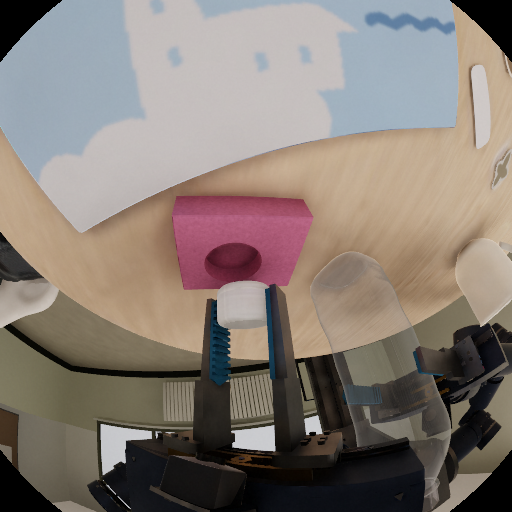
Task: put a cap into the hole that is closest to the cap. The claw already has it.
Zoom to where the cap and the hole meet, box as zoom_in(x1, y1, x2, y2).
zoom_in(190, 220, 320, 350)
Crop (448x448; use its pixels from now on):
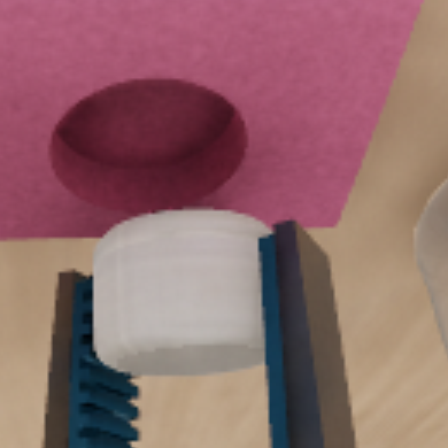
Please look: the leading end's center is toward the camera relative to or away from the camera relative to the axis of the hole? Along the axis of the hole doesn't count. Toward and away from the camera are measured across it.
Away
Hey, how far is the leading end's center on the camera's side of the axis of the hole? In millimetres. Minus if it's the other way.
-11
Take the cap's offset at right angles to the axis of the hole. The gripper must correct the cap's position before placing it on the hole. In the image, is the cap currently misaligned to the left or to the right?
To the right
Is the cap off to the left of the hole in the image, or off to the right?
It's off to the right.
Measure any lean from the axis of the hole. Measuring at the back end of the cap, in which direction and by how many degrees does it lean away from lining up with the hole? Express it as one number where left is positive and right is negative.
+4.5°
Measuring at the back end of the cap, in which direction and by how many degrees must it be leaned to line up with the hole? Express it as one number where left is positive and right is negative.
-4.5°
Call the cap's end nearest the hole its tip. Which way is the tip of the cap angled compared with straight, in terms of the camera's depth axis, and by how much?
Toward the camera, 14.6°
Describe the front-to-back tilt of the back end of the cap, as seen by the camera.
Leaning away from the camera
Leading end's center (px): (186, 240)
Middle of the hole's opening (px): (149, 151)
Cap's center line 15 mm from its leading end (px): (191, 323)
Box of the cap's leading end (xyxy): [96, 205, 275, 268]
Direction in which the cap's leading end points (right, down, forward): [-0.07, -0.87, 0.48]
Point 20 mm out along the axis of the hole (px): (160, 245)
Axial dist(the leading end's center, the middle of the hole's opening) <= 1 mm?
No
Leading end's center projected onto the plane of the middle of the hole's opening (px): (178, 185)
